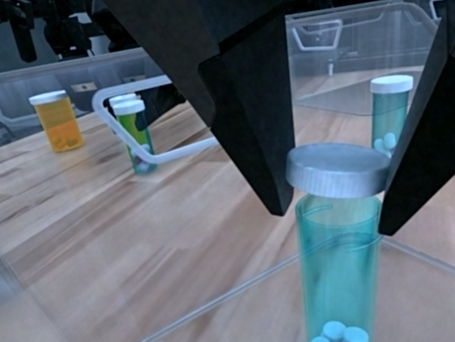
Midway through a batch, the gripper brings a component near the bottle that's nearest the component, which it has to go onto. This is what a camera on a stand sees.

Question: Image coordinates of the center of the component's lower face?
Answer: [335, 179]
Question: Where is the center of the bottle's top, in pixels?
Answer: [337, 205]
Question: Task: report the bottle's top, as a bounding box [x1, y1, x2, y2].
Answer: [294, 187, 383, 227]
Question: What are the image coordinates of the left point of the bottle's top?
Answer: [294, 206]
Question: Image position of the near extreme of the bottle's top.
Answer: [337, 227]
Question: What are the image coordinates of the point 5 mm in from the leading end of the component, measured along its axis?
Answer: [337, 161]
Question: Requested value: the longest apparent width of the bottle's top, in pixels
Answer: 89 px
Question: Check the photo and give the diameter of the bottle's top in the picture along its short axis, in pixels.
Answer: 40 px
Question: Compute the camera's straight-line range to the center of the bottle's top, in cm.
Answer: 10.1 cm
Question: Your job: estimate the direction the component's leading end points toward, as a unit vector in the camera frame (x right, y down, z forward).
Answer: [0.01, 0.89, 0.46]
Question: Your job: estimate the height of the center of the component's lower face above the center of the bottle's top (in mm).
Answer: 6.6 mm
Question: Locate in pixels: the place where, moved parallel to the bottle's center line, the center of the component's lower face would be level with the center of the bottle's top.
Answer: [335, 201]
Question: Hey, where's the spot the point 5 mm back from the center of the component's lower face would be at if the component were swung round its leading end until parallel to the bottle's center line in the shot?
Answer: [335, 161]
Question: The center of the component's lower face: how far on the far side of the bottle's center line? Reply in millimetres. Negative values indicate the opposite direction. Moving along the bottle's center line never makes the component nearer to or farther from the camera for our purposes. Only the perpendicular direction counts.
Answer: 2.5
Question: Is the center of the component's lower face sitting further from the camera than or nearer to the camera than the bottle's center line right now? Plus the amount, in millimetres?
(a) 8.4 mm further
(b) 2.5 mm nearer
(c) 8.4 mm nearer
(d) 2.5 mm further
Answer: d
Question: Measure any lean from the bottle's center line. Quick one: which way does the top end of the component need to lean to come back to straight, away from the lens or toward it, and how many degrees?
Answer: Toward the lens, 3°
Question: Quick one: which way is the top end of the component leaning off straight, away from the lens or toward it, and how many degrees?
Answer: Away from the lens, 3°
